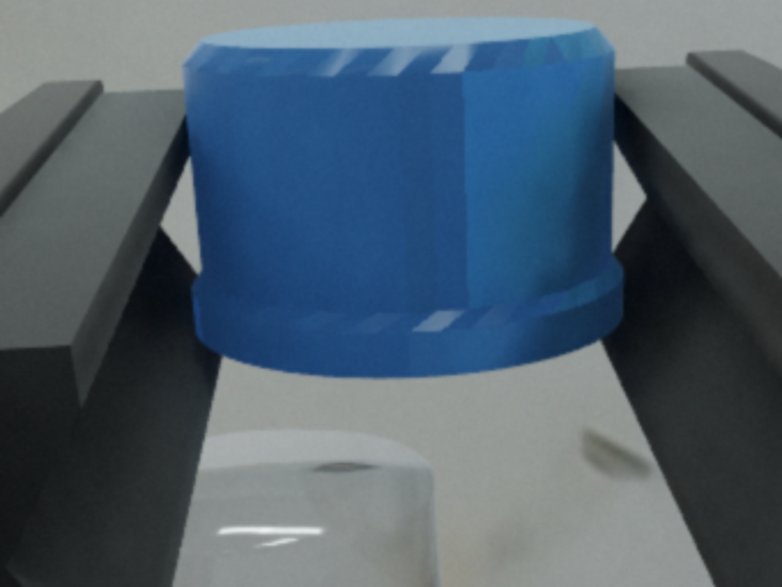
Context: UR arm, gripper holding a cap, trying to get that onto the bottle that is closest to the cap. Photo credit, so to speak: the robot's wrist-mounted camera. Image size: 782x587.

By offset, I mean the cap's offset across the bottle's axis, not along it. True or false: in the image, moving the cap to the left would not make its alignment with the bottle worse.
True
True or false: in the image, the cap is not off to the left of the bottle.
True
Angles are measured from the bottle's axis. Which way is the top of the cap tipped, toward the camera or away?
toward
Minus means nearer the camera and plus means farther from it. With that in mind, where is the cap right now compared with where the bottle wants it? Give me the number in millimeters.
+4.8 mm
